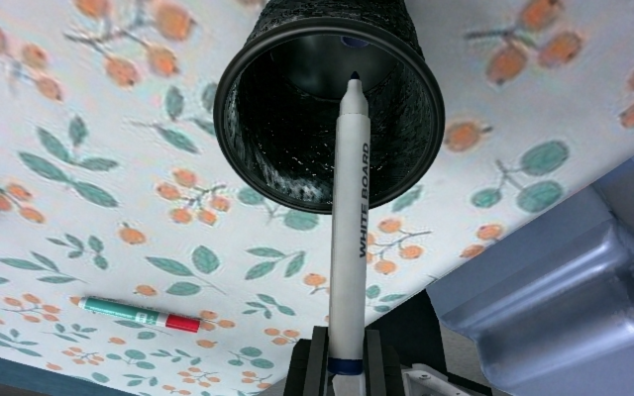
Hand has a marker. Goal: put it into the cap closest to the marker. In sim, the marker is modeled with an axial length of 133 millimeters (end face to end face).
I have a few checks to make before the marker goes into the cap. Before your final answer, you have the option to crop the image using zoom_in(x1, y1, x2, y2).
zoom_in(280, 0, 420, 140)
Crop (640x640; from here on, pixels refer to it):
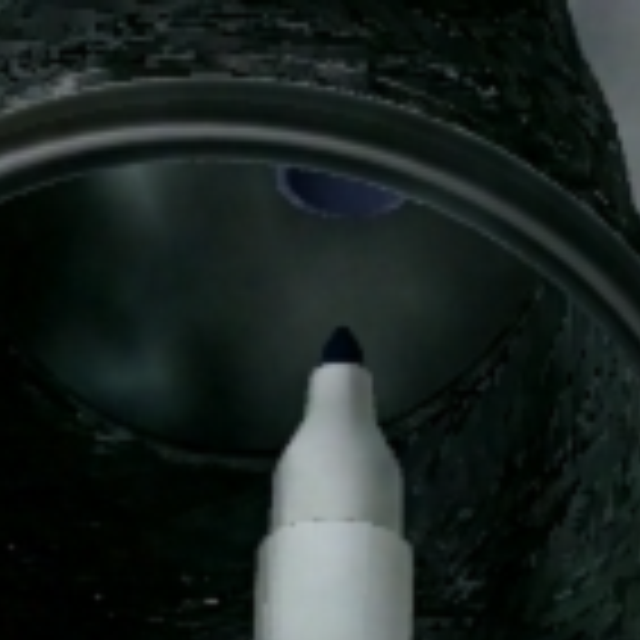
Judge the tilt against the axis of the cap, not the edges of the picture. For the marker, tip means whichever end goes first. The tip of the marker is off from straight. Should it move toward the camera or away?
toward
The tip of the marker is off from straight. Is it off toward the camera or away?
away
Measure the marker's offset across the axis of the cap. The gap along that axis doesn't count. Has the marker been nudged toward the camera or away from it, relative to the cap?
Toward it
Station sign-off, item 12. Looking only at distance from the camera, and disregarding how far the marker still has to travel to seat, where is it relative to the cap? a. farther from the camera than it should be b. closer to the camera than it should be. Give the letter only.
b
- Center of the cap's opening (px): x=349, y=175
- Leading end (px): x=342, y=330
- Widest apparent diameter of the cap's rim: 125 px
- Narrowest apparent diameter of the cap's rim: 79 px
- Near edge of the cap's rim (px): x=350, y=133
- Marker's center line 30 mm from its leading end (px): x=333, y=591
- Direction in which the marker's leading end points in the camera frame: [0.06, -0.96, 0.28]
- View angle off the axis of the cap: 54°
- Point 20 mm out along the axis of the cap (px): x=343, y=341
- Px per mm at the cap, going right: 9.3
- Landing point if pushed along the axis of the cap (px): x=348, y=158
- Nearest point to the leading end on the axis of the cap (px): x=343, y=344
